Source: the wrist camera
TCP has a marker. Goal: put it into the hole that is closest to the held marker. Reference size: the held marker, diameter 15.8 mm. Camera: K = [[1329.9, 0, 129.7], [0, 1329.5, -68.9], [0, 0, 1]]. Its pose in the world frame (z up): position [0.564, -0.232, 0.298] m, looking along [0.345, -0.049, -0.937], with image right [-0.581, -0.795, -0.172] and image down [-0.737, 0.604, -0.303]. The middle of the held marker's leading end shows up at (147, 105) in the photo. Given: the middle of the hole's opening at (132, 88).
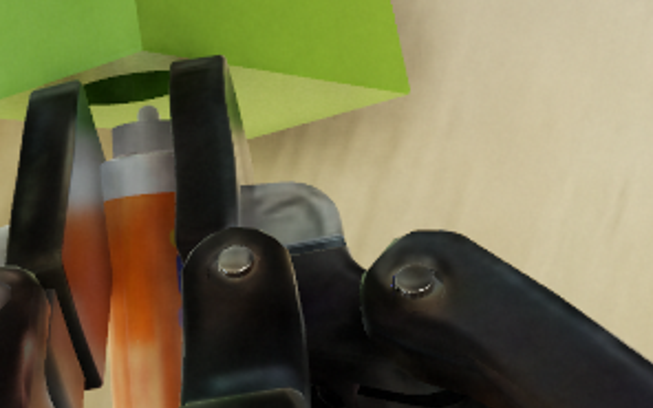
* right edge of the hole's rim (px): (198, 78)
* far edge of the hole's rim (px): (134, 102)
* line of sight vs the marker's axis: 79°
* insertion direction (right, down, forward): [-0.14, -0.93, 0.33]
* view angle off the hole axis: 78°
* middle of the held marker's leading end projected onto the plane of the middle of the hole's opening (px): (143, 79)
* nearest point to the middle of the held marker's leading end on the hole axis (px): (136, 113)
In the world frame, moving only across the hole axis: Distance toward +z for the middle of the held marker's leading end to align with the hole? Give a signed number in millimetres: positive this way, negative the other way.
-4.7
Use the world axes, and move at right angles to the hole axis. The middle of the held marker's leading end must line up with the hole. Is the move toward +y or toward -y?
+y
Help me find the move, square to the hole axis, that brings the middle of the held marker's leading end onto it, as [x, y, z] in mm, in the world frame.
[1.2, 2.2, -4.7]
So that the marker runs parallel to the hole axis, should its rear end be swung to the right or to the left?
right
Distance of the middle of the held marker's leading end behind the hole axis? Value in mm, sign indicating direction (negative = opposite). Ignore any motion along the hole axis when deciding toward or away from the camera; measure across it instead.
-5.0
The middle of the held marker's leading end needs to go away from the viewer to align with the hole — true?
yes
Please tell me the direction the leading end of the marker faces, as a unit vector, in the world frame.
[0.85, -0.52, -0.01]
